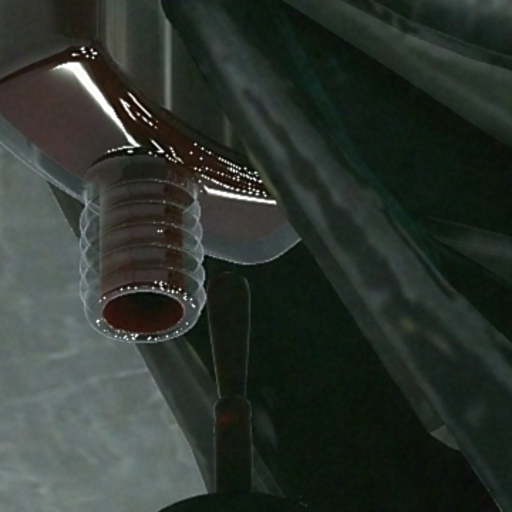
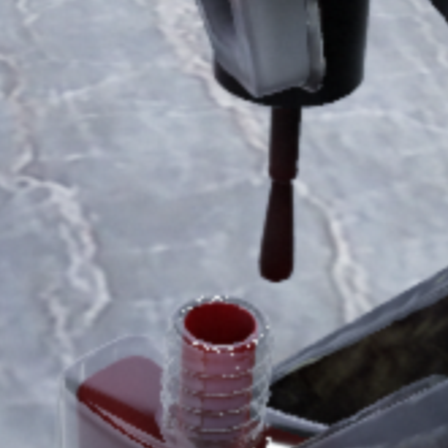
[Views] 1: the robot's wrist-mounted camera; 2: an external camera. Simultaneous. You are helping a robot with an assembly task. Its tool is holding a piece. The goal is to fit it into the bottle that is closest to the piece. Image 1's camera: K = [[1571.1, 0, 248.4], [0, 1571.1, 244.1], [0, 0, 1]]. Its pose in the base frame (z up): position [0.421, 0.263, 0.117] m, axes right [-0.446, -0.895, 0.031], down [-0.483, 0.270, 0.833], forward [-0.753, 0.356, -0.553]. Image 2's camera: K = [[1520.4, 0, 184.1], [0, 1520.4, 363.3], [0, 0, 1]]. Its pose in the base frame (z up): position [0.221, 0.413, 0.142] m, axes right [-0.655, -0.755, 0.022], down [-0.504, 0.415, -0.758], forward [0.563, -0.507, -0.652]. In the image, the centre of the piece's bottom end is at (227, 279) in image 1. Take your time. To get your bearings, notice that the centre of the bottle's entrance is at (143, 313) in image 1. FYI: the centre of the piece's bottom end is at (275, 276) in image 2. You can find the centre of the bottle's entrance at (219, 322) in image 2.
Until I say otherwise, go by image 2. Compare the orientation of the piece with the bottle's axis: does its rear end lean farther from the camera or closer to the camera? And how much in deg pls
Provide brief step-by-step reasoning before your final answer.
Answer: Leading end at (275, 276)
20 mm back along its center line: (283, 115)
If it were straight, that would be at (287, 119)
The difference has a component of 3.6 px farther from the camera
At about 5.19 px/mm, that's 3.6 / 5.19 = 0.7 mm
Its rear end leans asin(0.7 / 20) = 2° that way, so its leading end points closer to the camera
Answer: 2° farther
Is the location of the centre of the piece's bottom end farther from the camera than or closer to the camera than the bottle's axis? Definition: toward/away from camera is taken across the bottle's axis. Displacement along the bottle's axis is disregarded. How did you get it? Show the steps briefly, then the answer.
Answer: Image 2: leading end at (275, 276), bottle at (219, 322)
Image 1: leading end at (227, 279), bottle at (143, 313)
Let g be the gap along the axis, d the offset away from image 2's camera, and s the offset to the right in image 2
s ≈ 5.7 mm
In image 2 it looks 5.4 mm out along the axis: 0.78 g + 0.63 d - 0.01 s = 5.4
In image 1 it looks -3.1 mm out along the axis: 0.86 g - 0.5 d + 0.13 s = -3.1
Solving: g = 0.3 mm, d = 8.3 mm
Answer: Farther
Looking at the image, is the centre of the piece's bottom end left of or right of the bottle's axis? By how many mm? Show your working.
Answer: Leading end at (275, 276), bottle at (219, 322)
Gap along the axis ≈ 0.4 mm
Pushed straight in, it lands at (275, 278)
Its miss has a component of 52.4 px right
Scale that way ≈ 9.26 px/mm
Offset = 52.4 / 9.26 = 5.7 mm
Answer: 5.7 mm right
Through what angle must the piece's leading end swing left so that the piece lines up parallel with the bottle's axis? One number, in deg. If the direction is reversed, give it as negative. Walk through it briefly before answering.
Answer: Leading end at (275, 276)
20 mm back along its center line: (283, 115)
If it were straight, that would be at (287, 119)
The difference has a component of 3.8 px left
At about 9.86 px/mm, that's 3.8 / 9.86 = 0.4 mm
Its rear end leans asin(0.4 / 20) = 1° that way, so its leading end points right
Answer: 1
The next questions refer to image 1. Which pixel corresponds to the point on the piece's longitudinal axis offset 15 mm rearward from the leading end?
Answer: (230, 425)
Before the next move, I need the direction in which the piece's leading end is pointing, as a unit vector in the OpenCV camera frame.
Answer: [-0.02, -0.81, 0.59]
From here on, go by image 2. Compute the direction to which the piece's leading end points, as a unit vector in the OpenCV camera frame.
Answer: [-0.01, 0.78, 0.62]
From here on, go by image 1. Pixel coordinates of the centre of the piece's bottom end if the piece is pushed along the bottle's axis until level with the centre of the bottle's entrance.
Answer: (227, 276)
